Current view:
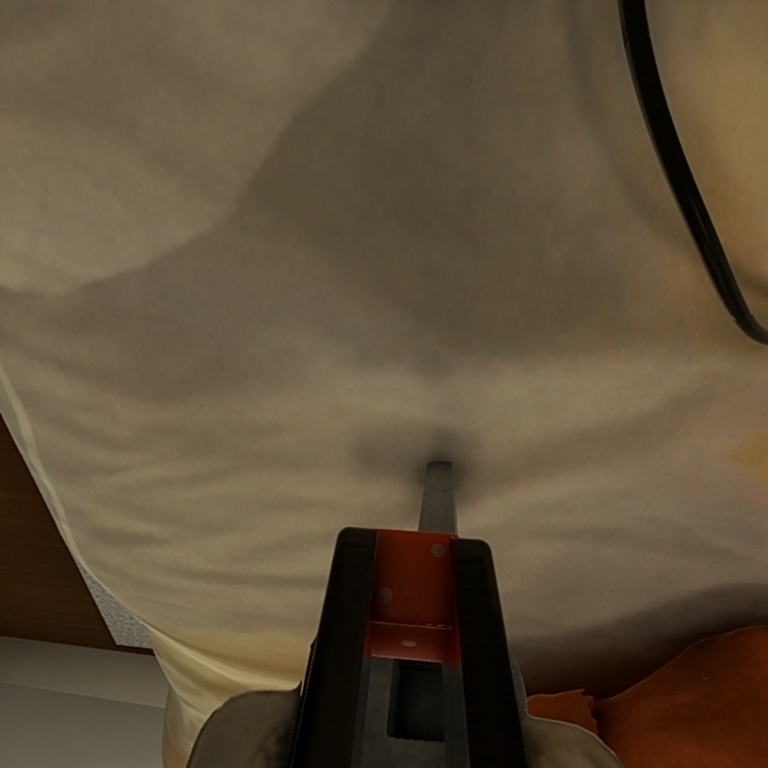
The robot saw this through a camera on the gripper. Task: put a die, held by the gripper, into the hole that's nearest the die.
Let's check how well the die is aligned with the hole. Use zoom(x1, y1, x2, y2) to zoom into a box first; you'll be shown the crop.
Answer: zoom(290, 488, 570, 768)
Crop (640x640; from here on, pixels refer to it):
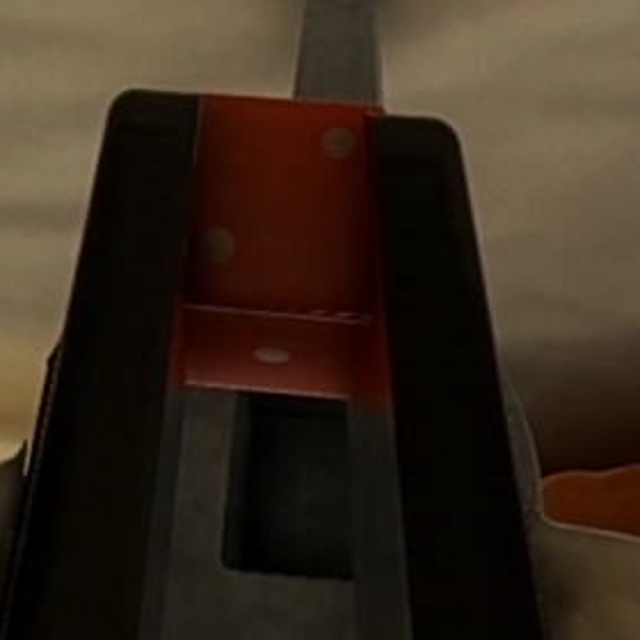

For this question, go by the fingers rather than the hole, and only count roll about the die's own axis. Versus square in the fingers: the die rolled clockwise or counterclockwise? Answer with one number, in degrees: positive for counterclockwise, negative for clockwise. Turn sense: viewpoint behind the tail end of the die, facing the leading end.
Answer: 0

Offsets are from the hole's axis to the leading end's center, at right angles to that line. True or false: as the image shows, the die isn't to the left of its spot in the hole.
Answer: True

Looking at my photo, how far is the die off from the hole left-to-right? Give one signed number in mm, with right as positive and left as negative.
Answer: +0.6 mm

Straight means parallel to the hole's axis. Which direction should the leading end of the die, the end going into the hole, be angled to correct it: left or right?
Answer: right

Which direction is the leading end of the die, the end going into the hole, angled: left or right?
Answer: left

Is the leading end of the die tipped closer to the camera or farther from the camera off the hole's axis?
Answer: Farther

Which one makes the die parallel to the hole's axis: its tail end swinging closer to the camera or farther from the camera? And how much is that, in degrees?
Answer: 9° farther
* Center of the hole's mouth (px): (317, 470)
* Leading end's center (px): (273, 289)
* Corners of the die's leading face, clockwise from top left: (186, 187), (370, 202), (374, 406), (163, 386)
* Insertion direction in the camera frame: [0.18, 0.81, 0.56]
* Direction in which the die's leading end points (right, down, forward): [0.01, 0.75, 0.66]
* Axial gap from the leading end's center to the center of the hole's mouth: 33.0 mm
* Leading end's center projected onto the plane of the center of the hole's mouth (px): (323, 468)
